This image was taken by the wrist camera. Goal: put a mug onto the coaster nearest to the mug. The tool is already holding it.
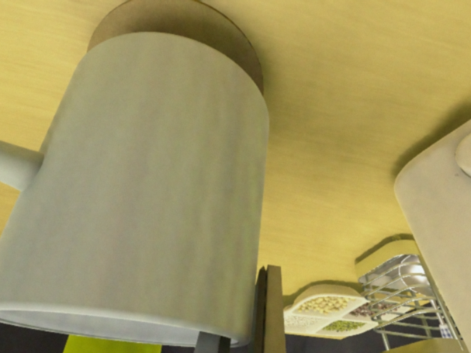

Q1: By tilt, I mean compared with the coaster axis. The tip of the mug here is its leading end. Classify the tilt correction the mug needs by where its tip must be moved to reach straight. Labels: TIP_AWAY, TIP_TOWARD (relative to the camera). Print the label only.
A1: TIP_AWAY
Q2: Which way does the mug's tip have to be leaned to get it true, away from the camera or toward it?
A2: Away
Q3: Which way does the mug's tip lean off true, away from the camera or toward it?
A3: Toward
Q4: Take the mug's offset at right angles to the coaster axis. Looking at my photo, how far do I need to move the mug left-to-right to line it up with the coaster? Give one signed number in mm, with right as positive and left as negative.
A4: -2.0 mm
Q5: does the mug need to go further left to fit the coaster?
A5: yes
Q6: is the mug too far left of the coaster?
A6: no
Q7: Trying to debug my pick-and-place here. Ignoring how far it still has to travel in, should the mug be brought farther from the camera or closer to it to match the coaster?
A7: Farther
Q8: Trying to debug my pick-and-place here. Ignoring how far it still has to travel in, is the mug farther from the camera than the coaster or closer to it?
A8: Closer
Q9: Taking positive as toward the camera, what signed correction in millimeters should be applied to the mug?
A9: -10.5 mm
